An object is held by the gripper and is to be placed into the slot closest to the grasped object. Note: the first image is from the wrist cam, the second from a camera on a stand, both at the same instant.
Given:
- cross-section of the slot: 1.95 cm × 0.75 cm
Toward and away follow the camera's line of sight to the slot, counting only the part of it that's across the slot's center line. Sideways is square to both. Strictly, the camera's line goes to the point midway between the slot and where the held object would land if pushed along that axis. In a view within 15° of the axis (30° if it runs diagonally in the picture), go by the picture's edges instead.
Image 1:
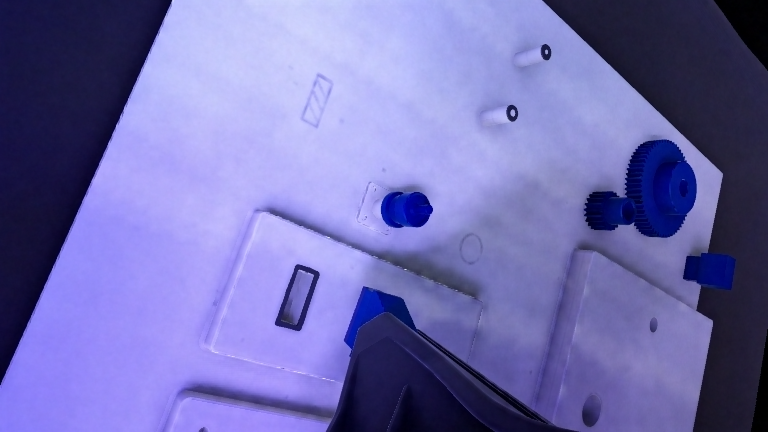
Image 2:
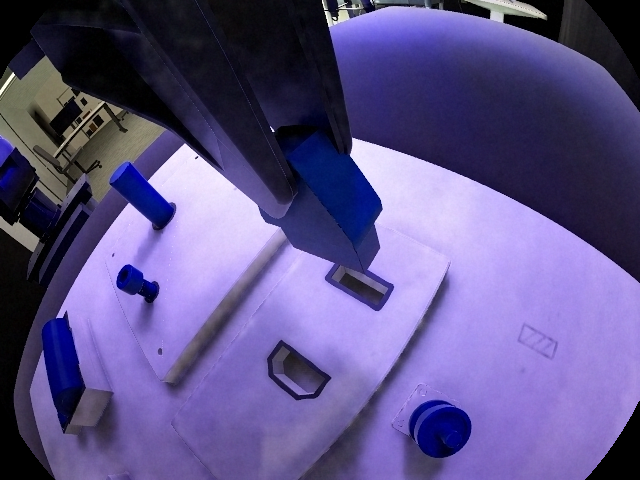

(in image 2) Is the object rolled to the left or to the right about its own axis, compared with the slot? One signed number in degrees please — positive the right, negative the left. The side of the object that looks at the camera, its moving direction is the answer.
4.7

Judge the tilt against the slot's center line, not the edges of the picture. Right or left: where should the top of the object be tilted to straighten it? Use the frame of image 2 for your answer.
right

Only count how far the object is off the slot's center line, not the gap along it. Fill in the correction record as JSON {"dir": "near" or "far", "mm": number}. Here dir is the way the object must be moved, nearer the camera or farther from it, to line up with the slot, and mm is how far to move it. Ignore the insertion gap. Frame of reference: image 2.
{"dir": "far", "mm": 4.1}

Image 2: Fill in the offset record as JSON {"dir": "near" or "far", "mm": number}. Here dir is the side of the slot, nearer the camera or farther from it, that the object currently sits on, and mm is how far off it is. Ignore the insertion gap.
{"dir": "near", "mm": 4.1}

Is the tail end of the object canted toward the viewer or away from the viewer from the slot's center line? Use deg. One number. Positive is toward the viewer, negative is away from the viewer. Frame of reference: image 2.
-12.1

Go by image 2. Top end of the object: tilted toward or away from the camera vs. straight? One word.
away
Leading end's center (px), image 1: (362,315)
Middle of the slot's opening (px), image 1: (298,297)
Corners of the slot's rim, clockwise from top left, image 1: (298,268), (315,275), (298,326), (280,320)
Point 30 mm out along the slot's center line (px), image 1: (340,310)
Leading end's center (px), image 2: (334,247)
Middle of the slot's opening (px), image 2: (359,282)
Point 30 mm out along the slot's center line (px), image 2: (348,238)
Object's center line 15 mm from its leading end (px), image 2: (308,192)
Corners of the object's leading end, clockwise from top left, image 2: (310,226), (380,247), (364,274), (293,247)
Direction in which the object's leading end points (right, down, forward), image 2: [0.32, 0.64, 0.70]
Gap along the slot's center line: 34.8 mm
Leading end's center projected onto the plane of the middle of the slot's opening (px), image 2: (351,296)
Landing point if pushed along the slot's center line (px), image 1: (311,299)
